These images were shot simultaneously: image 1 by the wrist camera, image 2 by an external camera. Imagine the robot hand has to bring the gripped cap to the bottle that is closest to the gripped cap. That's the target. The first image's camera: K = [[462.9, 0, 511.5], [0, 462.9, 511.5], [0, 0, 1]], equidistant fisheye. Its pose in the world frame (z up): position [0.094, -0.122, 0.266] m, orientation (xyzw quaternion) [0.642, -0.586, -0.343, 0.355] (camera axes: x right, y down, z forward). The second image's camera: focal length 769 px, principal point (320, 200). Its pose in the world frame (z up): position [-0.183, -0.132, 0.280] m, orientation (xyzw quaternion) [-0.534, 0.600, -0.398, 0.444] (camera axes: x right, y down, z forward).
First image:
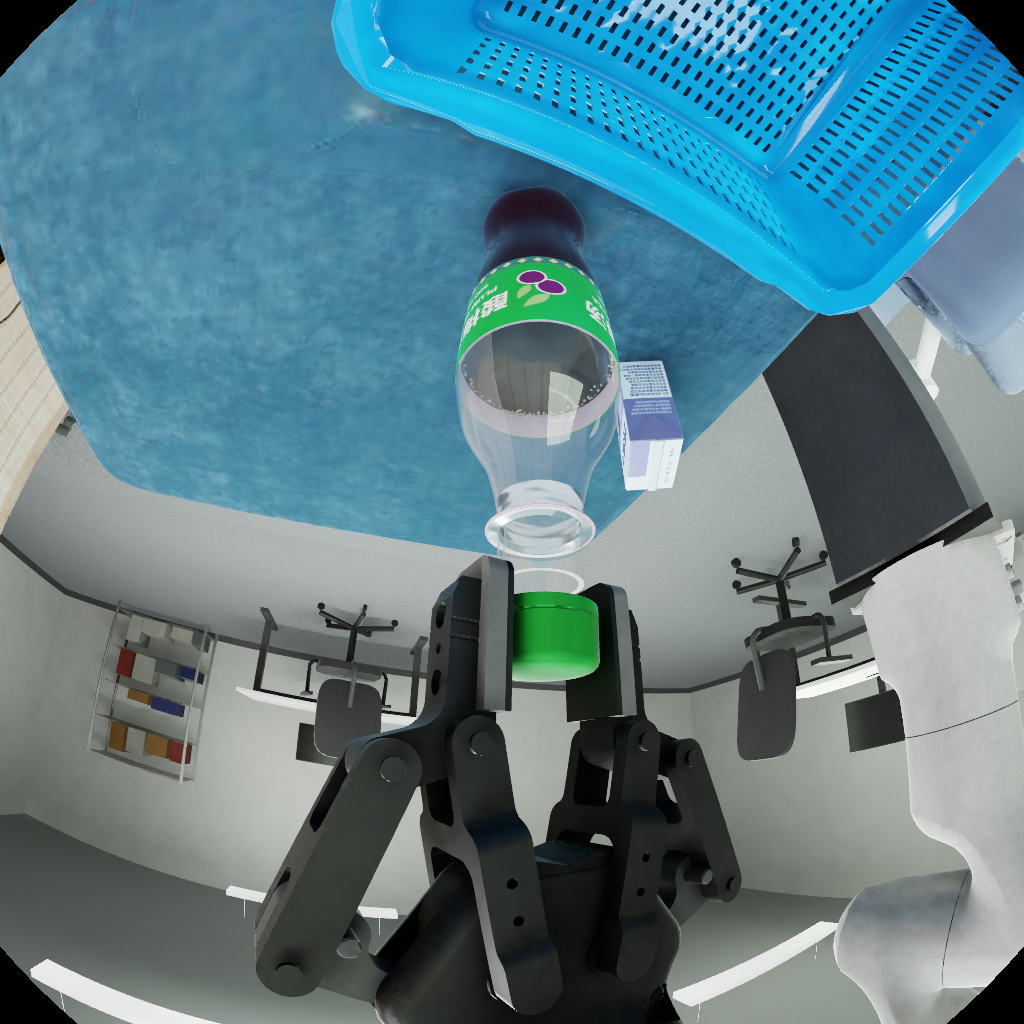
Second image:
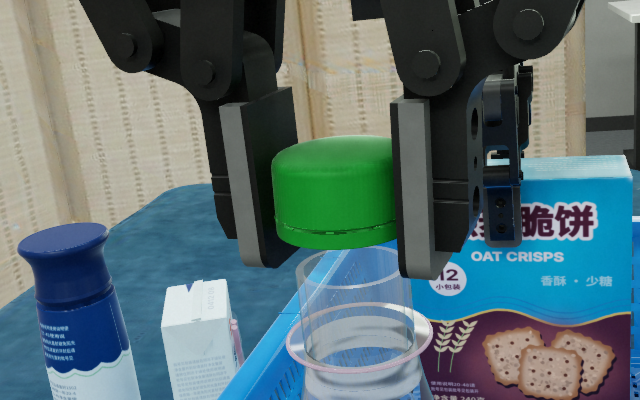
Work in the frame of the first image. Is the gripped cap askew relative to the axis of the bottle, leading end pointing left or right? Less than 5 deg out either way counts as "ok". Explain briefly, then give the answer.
Leading end at (541, 611)
10 mm back along its center line: (541, 646)
If it were straight, that would be at (541, 646)
The difference has a component of 0.6 px right
At about 3.82 px/mm, that's 0.6 / 3.82 = 0.2 mm
Its rear end leans asin(0.2 / 10) = 1° that way, so its leading end points left
Final answer: ok

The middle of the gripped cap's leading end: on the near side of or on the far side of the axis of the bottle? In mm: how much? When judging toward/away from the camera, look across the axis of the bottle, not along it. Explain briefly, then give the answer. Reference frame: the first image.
The first image: leading end at (541, 611), bottle at (540, 585)
The second image: leading end at (346, 224), bottle at (351, 265)
Let g be the gap along the axis, d the offset away from the first image's camera, and s the offset to the right in the first image
s ≈ 0.3 mm
In the first image it looks 6.9 mm out along the axis: 0.93 g + 0.37 d = 6.9
In the second image it looks 9.0 mm out along the axis: 0.93 g - 0.37 d + 0.06 s = 9.0
Solving: g = 8.5 mm, d = -2.8 mm
Final answer: 2.8 mm to the near side
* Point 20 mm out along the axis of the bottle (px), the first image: (540, 654)
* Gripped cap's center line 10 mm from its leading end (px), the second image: (342, 181)
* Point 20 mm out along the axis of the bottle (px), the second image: (342, 178)
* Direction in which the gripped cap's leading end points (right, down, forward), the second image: [0.09, 0.95, 0.29]
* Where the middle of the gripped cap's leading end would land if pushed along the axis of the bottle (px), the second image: (350, 261)
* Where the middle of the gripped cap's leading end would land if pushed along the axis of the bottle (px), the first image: (541, 582)
